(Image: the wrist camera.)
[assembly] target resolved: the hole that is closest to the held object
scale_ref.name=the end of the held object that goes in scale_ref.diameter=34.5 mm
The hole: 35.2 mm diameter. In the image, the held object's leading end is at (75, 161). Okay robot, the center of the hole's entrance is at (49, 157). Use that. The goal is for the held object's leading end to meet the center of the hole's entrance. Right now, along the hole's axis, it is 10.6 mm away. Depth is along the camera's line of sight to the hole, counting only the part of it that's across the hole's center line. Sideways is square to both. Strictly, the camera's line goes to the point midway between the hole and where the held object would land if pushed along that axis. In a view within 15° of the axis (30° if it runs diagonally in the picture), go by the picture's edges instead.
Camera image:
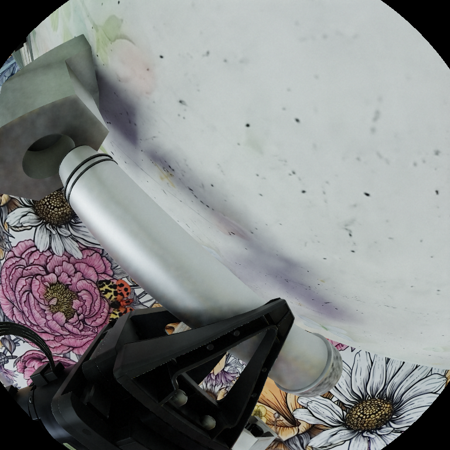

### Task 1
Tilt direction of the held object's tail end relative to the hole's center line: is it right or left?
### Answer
right
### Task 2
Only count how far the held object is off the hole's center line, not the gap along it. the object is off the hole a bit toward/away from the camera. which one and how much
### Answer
away, 2.1 mm
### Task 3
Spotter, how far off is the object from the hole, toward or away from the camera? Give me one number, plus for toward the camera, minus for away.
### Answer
-2.1 mm
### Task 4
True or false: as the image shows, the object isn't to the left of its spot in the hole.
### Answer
True
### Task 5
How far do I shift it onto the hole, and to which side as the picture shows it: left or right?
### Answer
14.6 mm to the left
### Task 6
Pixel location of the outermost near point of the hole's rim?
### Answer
(41, 137)
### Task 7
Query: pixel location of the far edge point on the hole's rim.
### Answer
(55, 174)
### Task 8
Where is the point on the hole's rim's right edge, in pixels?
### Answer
(75, 145)
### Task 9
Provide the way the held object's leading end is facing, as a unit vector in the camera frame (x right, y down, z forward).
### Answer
[-0.71, -0.69, -0.13]
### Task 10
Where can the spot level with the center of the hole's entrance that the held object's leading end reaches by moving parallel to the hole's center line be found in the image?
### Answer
(71, 149)
